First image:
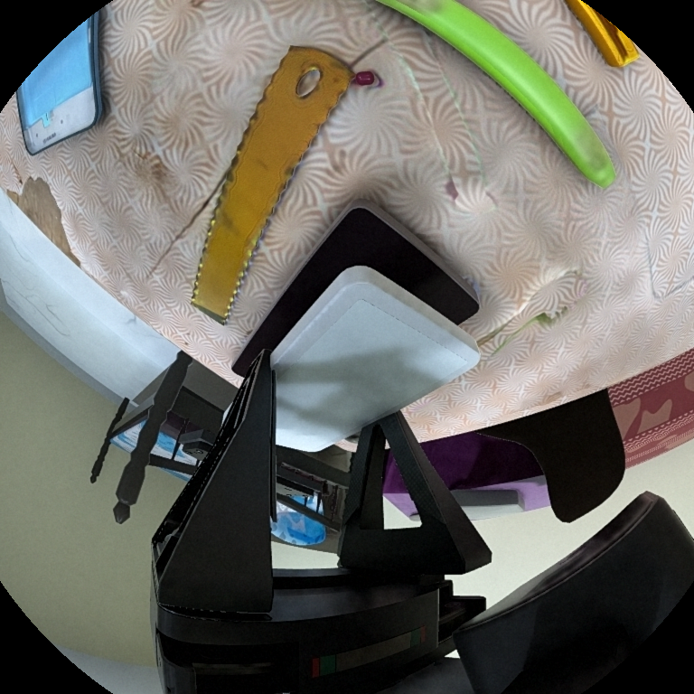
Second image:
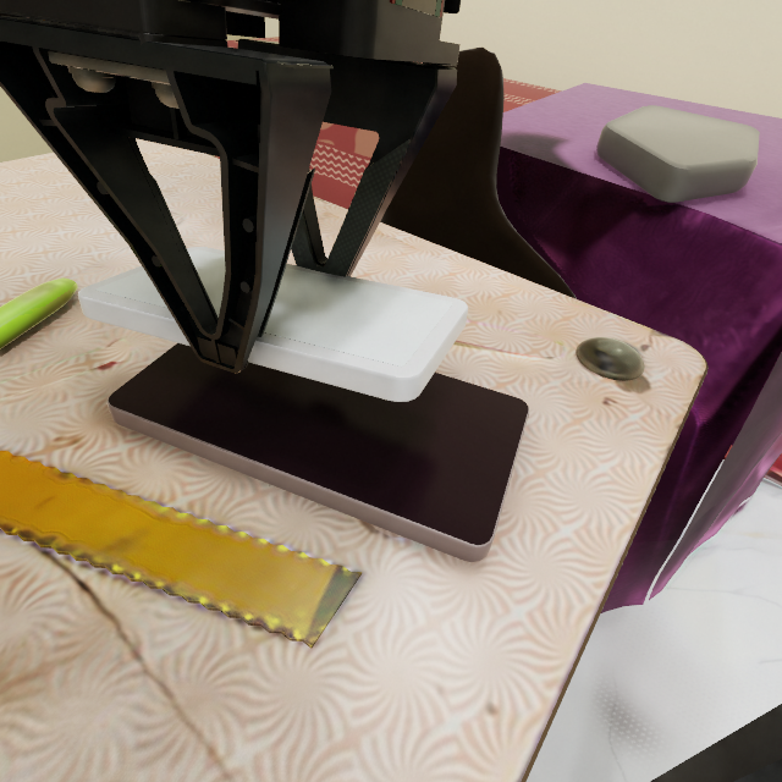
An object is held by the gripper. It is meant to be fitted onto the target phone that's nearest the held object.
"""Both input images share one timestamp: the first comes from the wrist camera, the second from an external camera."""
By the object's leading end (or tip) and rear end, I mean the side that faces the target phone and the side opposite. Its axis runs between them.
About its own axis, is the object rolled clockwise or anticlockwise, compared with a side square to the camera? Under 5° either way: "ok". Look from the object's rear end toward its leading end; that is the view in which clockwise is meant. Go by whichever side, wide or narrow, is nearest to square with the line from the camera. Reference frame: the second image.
clockwise
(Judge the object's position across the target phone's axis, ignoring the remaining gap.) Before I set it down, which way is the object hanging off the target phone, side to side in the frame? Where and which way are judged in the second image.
Left
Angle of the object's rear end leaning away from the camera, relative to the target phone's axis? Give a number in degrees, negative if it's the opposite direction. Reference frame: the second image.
9
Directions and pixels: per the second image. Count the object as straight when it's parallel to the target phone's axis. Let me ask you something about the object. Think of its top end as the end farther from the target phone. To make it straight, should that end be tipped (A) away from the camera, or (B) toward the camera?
B
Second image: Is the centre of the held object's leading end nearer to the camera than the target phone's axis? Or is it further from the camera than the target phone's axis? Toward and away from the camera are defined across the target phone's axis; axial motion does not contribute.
further
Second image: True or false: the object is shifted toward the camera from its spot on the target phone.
False
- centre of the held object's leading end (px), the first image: (326, 388)
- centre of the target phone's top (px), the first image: (329, 346)
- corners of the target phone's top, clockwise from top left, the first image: (356, 198), (486, 309), (318, 412), (227, 370)
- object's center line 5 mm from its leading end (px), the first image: (325, 399)
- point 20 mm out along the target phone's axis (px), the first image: (322, 378)
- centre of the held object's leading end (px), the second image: (280, 319)
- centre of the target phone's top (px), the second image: (326, 401)
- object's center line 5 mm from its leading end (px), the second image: (279, 305)
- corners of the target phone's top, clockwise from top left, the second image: (96, 402), (223, 304), (534, 400), (490, 554)
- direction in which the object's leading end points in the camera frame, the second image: [-0.06, 0.84, 0.54]
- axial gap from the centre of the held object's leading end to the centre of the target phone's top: 33.9 mm
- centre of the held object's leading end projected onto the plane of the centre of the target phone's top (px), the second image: (286, 397)
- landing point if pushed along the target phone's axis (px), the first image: (337, 327)
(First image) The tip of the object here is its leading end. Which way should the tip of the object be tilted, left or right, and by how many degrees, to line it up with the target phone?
Right, 9 degrees
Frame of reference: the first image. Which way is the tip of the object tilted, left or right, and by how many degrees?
Left, 9 degrees
